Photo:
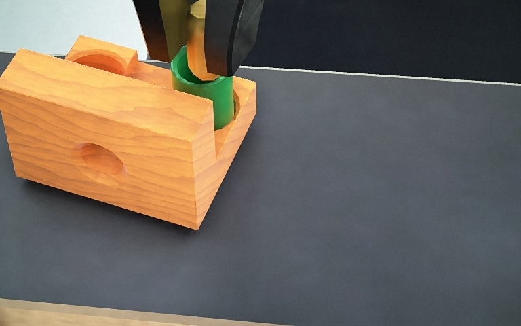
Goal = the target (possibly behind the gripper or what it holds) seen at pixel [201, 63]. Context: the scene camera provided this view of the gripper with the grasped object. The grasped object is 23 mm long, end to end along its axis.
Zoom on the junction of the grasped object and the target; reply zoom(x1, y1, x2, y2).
zoom(140, 0, 290, 150)
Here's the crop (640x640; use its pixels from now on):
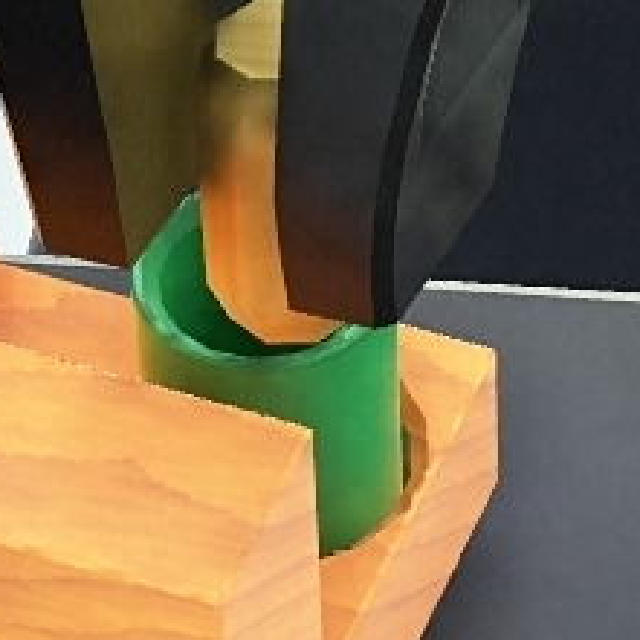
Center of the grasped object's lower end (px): (293, 303)
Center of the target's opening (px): (261, 269)
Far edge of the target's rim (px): (257, 188)
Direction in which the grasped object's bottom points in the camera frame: [0.02, 0.69, 0.72]
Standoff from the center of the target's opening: 3 mm
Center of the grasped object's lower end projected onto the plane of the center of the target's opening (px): (295, 329)

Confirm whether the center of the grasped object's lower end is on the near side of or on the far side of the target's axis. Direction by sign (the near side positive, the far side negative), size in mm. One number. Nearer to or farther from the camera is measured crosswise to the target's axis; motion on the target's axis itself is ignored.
6

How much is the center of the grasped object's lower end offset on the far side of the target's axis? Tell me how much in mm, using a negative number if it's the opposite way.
-6

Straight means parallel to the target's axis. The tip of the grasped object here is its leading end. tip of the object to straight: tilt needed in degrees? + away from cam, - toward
+4°
